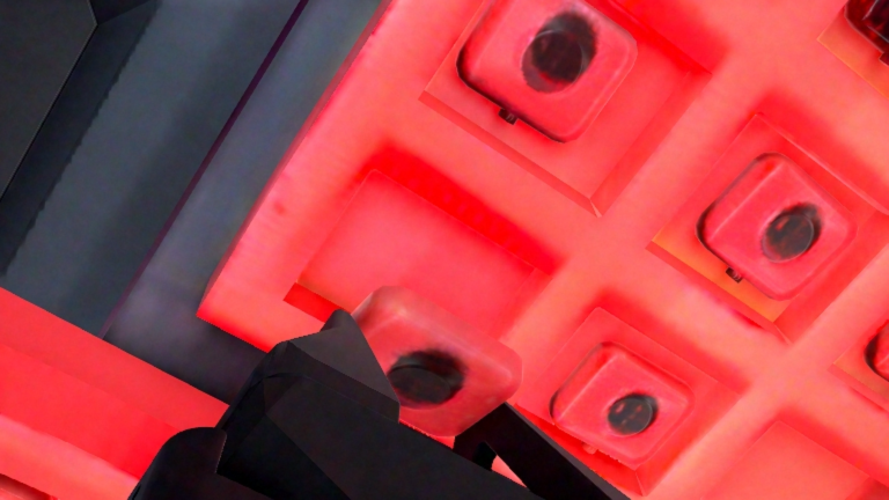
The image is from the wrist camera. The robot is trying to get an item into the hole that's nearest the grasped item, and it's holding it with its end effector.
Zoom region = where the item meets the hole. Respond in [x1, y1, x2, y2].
[210, 60, 650, 500]
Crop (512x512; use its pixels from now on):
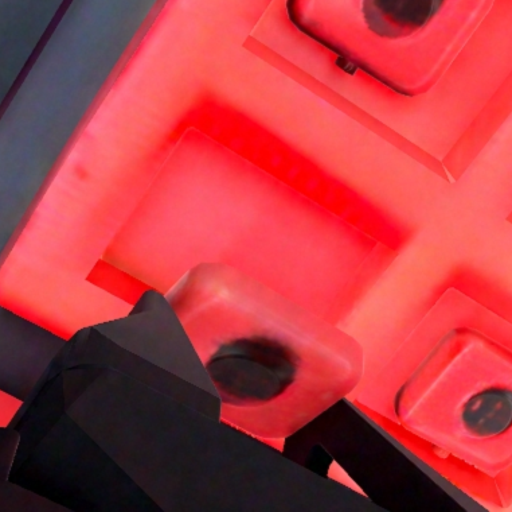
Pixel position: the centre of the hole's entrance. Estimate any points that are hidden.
(243, 266)
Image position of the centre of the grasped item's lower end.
(247, 341)
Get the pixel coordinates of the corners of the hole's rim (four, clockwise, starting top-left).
(189, 123), (400, 253), (289, 390), (83, 279)
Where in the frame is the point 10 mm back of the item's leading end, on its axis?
(239, 379)
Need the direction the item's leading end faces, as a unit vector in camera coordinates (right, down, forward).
[0.14, -0.66, 0.74]
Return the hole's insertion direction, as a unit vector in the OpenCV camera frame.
[-0.07, -0.42, 0.91]
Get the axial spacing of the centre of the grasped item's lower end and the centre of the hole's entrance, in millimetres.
39.3
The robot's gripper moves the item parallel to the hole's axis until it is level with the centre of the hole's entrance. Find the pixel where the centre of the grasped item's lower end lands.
(240, 255)
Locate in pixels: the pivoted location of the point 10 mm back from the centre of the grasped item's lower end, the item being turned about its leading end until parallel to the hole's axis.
(250, 368)
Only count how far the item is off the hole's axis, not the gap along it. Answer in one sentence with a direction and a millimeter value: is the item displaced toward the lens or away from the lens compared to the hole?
It is displaced 3.1 mm toward the lens.
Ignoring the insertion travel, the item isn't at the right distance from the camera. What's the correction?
Move it farther from the camera.
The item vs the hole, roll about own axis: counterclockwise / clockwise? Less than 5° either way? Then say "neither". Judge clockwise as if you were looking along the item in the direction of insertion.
neither
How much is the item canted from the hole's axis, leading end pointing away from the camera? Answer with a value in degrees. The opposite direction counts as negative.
-17
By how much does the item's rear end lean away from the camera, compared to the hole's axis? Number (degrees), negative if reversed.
17
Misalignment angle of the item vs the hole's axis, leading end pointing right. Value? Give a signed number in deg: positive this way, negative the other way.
13
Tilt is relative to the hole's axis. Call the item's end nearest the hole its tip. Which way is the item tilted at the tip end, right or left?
Right
